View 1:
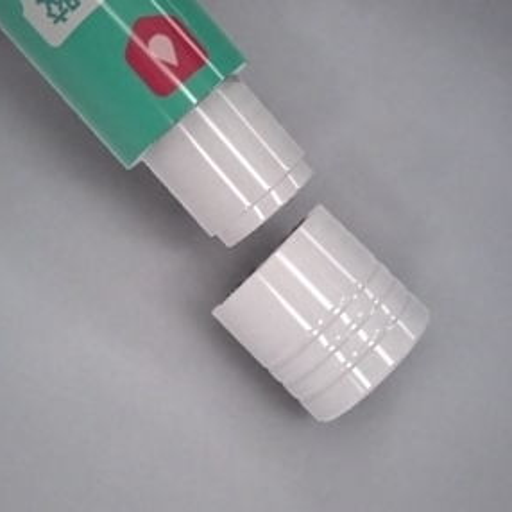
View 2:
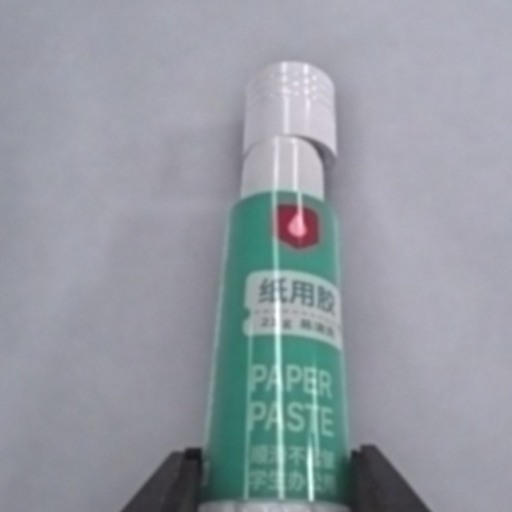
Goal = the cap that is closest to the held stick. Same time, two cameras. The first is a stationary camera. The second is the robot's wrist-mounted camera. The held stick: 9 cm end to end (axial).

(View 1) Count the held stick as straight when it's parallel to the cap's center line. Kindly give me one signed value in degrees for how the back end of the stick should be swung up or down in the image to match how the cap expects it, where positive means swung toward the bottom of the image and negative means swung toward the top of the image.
+4°
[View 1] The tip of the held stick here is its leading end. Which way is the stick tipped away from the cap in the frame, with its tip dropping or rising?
dropping
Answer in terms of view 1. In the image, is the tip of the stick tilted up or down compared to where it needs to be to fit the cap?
down
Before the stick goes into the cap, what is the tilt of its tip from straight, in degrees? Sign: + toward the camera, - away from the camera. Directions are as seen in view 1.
-6°
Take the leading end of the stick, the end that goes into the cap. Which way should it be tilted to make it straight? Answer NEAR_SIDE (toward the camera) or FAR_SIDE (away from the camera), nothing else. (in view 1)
NEAR_SIDE
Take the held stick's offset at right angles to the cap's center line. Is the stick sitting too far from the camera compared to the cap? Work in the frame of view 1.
No
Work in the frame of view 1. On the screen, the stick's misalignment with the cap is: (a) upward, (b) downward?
(a) upward
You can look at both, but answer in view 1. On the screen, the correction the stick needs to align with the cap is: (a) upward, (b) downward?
(b) downward
